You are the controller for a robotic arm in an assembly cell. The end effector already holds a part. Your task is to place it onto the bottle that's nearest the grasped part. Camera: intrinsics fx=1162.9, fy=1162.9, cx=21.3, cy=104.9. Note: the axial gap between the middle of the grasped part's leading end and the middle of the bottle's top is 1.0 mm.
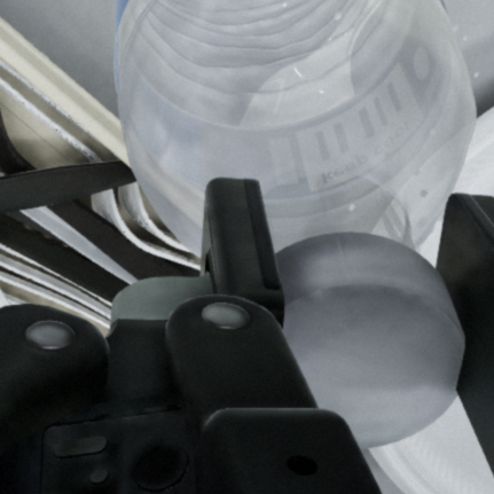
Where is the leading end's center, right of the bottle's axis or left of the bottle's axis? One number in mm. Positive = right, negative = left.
0.0
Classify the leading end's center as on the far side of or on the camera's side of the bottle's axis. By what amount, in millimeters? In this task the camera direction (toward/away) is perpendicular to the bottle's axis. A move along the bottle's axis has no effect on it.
far side, 5.2 mm
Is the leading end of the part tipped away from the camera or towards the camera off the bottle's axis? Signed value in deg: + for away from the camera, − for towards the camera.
-0.4
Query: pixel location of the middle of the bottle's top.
[332, 281]
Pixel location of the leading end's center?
[340, 313]
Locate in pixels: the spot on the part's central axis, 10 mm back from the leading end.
[351, 362]
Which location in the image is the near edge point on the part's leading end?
[319, 230]
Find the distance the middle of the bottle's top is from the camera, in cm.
17.0 cm
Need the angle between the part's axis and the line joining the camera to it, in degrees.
40.4°
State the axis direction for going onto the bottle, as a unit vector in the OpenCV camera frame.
[0.08, -0.49, 0.87]
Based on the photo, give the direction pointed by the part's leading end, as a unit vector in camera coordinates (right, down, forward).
[0.08, -0.49, 0.87]
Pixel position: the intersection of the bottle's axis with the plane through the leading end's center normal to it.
[333, 285]
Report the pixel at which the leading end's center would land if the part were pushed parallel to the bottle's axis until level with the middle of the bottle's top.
[339, 309]
